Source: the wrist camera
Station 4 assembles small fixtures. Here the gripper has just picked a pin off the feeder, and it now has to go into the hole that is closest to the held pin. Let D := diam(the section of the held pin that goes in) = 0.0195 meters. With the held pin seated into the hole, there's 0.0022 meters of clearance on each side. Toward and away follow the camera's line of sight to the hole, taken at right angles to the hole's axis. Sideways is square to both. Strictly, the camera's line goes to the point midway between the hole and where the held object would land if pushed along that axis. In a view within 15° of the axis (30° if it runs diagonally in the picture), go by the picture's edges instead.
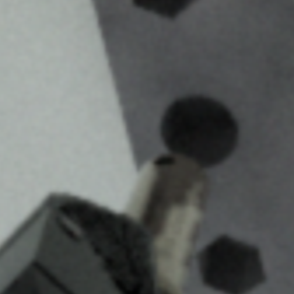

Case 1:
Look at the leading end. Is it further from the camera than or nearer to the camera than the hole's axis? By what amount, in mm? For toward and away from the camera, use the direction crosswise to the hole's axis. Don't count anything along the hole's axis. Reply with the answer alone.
1.5 mm nearer

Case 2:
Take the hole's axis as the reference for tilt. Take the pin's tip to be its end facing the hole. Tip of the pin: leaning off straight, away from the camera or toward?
Away

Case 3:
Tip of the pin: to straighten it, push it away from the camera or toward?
Toward
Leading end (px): (173, 186)
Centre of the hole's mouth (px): (199, 131)
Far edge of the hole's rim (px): (185, 163)
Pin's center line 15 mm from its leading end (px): (164, 212)
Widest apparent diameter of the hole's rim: 79 px
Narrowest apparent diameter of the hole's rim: 70 px
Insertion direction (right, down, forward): [0.23, -0.38, 0.89]
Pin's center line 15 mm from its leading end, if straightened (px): (161, 215)
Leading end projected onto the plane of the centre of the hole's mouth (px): (200, 127)
